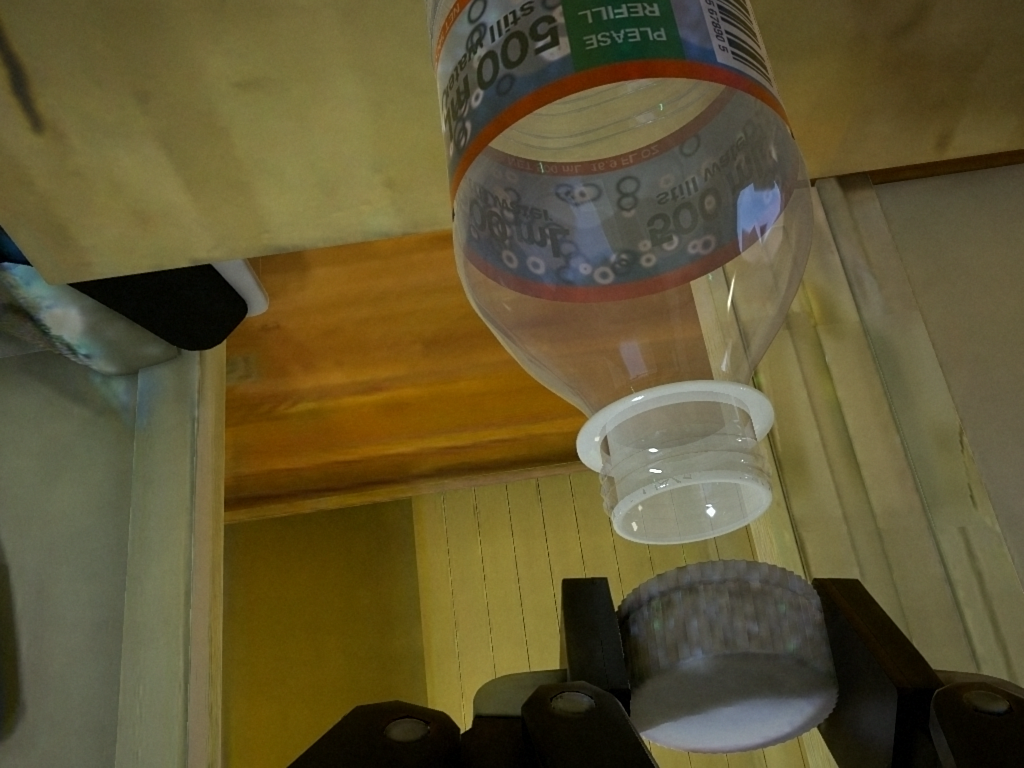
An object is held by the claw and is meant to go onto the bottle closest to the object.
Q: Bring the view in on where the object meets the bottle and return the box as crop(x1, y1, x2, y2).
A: crop(540, 428, 880, 768)
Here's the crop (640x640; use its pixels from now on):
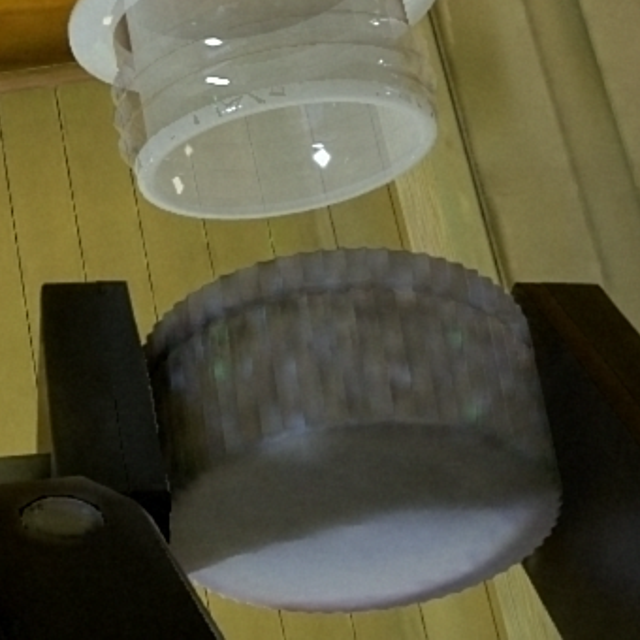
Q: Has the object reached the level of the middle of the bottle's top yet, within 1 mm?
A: No
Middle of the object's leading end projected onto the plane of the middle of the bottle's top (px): (288, 159)
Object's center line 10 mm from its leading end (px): (349, 470)
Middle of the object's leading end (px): (330, 355)
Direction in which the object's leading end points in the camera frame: [-0.01, -0.72, 0.70]
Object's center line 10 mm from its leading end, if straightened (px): (357, 482)
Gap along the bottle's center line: 16.7 mm
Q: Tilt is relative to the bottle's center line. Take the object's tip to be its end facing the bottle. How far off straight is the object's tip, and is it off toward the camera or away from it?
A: 15°, away from the camera
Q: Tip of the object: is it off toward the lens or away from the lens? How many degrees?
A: Away from the lens, 15°
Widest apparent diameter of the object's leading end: 392 px
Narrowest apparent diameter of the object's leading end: 206 px
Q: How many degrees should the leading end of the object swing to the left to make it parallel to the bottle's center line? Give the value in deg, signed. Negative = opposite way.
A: 3
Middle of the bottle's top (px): (286, 161)
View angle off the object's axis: 59°
